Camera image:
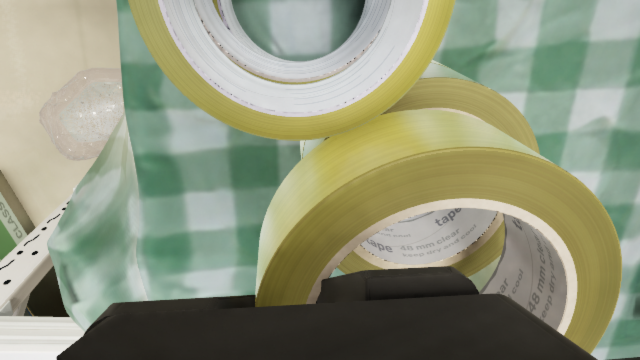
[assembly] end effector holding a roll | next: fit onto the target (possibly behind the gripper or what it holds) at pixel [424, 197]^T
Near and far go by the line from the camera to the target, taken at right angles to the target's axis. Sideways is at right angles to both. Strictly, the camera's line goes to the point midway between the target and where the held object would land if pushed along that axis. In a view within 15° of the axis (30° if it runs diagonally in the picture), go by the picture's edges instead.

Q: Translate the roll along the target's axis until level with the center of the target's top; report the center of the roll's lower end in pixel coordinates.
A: [387, 211]
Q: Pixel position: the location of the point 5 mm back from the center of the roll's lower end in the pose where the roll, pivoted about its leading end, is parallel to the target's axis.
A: [408, 259]
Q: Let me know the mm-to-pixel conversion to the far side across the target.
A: 1.8
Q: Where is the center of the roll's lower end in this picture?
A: [405, 251]
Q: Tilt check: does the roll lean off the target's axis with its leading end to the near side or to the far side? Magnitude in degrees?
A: 0.2° to the far side
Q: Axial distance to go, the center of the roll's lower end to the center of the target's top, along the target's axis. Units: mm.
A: 33 mm
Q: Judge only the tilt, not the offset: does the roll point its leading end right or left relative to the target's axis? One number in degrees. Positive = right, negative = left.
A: -1.3
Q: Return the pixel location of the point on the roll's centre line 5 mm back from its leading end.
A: [409, 259]
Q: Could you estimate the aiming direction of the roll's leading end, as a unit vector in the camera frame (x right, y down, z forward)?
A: [-0.09, -0.40, 0.91]
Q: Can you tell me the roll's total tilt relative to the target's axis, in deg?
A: 1.4
